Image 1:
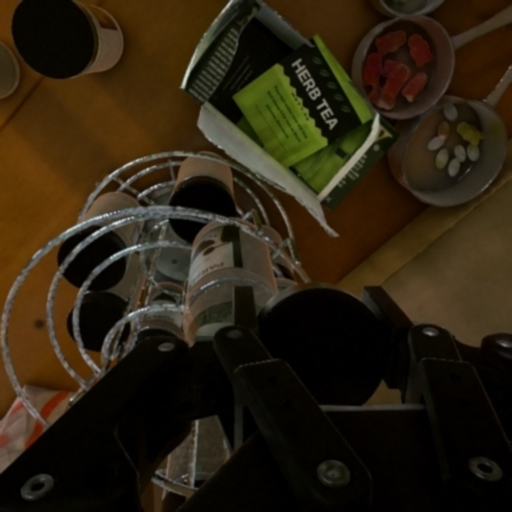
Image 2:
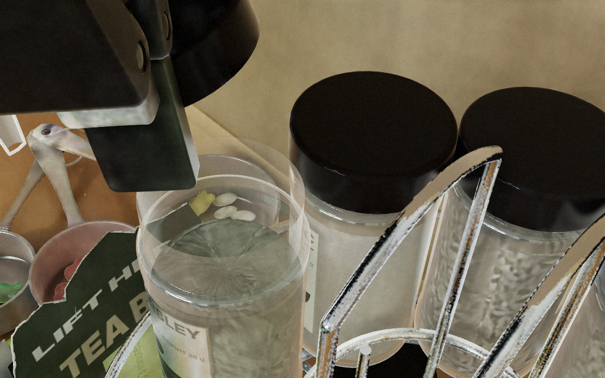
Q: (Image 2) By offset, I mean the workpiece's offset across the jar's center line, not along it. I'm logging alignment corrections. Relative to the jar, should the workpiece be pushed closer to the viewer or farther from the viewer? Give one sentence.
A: It should be pushed closer to the viewer.
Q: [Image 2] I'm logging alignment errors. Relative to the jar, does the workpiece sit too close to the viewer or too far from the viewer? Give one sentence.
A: It sits too far from the viewer.
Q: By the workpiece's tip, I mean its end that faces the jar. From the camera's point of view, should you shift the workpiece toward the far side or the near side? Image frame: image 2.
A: The near side
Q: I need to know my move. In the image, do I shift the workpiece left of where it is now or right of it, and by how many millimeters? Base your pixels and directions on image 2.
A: Right of it, 8.2 mm
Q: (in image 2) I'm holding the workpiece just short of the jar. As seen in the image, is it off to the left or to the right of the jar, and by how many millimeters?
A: To the left, 8.2 mm
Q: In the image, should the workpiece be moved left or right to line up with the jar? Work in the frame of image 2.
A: Right
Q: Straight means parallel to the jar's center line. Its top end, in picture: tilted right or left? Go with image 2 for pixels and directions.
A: left
